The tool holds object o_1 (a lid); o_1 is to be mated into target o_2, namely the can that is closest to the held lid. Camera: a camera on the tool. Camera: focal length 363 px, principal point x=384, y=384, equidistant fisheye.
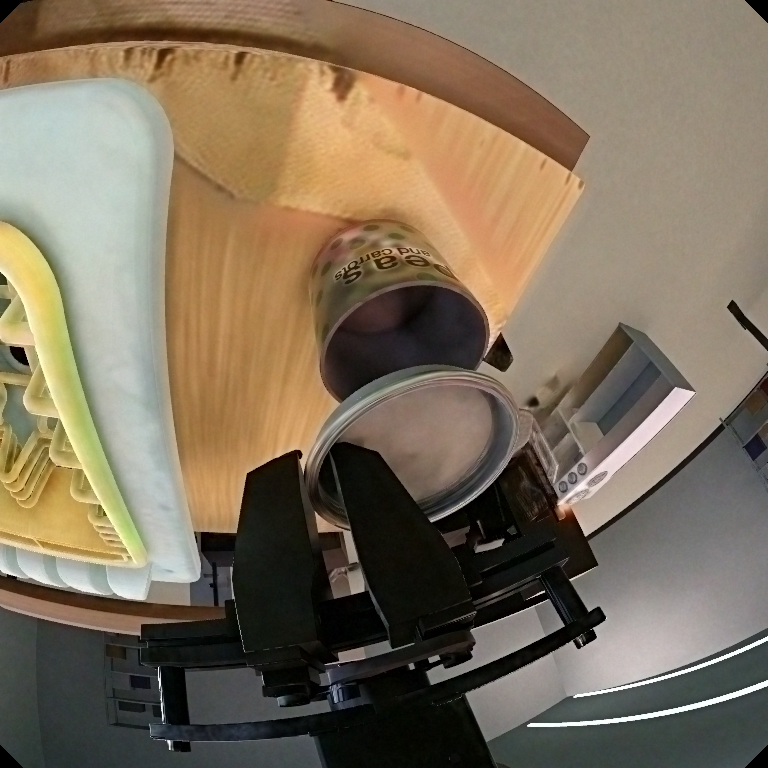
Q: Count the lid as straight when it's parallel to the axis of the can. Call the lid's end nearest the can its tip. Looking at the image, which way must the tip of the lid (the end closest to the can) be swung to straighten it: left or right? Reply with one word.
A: right
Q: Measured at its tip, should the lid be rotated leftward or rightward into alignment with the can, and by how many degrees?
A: Rightward, 6.0°
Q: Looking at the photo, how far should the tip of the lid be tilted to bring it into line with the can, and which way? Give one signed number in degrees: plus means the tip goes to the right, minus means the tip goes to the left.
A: 6.0°
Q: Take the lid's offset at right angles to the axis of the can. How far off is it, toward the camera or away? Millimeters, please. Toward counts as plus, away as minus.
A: -0.9 mm
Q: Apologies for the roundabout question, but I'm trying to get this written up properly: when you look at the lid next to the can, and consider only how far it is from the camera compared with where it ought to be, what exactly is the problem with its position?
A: It's too far from the camera
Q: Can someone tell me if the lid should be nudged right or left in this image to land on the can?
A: It should be nudged right.
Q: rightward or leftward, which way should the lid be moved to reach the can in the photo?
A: rightward
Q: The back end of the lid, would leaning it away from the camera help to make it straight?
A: Yes
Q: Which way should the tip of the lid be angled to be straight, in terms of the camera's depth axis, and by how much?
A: Toward the camera, 8.1°
